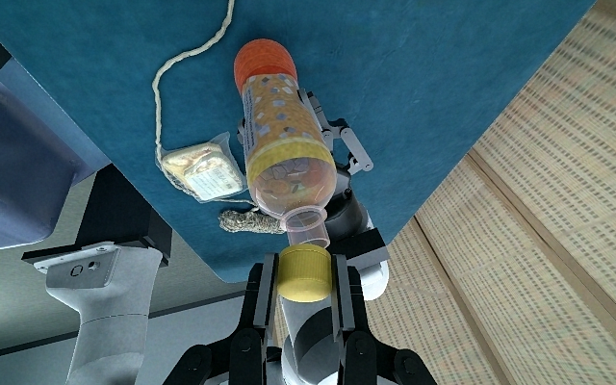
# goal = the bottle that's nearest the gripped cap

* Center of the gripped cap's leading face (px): (305, 258)
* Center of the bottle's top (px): (310, 247)
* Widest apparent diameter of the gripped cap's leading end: 51 px
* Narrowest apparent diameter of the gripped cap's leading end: 27 px
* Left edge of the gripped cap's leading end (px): (280, 259)
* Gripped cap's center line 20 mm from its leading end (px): (304, 291)
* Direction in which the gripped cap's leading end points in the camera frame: [0.02, -0.69, 0.72]
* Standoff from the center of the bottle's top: 6.7 mm
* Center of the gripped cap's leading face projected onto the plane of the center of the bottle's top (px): (302, 247)
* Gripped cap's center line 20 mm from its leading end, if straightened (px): (313, 292)

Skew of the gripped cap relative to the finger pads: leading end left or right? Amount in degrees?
Right, 0.4 deg

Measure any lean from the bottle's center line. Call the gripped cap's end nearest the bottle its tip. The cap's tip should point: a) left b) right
a

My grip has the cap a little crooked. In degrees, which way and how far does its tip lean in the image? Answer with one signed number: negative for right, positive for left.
-13.8°

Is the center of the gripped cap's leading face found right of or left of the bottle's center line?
Left

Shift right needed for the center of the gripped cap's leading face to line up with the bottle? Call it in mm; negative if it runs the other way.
5.1

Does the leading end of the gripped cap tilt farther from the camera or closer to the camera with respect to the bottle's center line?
Farther

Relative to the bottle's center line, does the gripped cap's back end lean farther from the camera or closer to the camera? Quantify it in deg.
Closer, 13.9 deg
